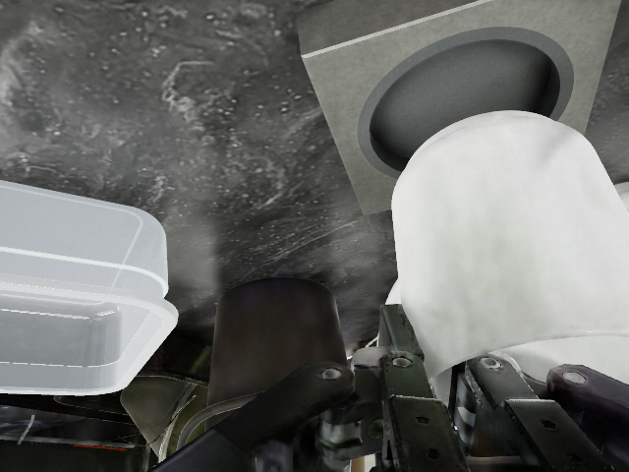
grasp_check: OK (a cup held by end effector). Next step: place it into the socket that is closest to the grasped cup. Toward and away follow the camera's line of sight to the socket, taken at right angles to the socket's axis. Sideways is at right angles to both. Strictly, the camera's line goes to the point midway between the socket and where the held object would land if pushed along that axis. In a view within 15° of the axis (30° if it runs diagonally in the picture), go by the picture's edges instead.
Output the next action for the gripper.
Swing the cup's tail end 2° right and 9° farther from the camera, pivoting on its leading end. Shift the cup 1.4 mm left and 10.0 mm closer to the camera. Then slide it straight in.
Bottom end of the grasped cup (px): [484, 175]
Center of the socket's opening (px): [461, 119]
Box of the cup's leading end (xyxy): [401, 108, 574, 228]
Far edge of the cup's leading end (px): [500, 223]
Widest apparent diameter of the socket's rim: 201 px
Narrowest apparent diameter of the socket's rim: 122 px
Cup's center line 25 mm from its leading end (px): [498, 223]
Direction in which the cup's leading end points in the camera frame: [0.01, -0.79, 0.62]
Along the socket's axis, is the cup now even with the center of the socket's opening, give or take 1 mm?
No
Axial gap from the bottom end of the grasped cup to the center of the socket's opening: 23.6 mm
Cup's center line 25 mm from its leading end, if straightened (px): [502, 228]
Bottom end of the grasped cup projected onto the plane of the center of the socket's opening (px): [469, 132]
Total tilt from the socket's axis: 9°
